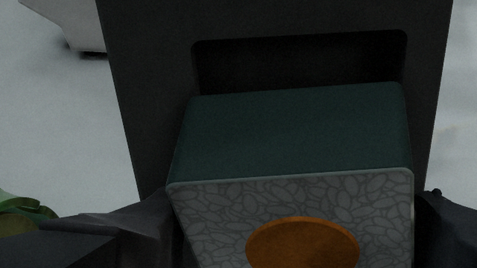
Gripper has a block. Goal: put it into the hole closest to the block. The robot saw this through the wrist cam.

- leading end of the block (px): [306, 159]
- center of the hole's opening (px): [302, 125]
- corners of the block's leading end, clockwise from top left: [186, 92], [402, 75], [405, 215], [232, 225]
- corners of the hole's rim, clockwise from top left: [188, 41], [408, 28], [390, 191], [210, 208]
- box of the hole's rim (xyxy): [188, 28, 408, 208]
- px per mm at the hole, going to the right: 5.2
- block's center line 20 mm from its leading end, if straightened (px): [323, 234]
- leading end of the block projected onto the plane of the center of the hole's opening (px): [302, 142]
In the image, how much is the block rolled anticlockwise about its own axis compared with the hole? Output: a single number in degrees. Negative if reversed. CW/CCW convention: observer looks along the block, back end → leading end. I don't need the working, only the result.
7.7
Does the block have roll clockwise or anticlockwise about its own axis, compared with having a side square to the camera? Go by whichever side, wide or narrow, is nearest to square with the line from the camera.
anticlockwise
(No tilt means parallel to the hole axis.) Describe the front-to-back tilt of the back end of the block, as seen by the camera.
Leaning away from the camera
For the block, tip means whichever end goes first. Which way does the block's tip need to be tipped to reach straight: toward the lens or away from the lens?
Away from the lens, by 5.4°.
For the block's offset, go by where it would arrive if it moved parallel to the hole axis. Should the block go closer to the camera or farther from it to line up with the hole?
Closer
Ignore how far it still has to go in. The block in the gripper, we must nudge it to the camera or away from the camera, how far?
To the camera, 4 mm.
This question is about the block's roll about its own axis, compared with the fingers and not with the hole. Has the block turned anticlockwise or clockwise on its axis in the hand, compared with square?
anticlockwise
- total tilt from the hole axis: 12.2 degrees
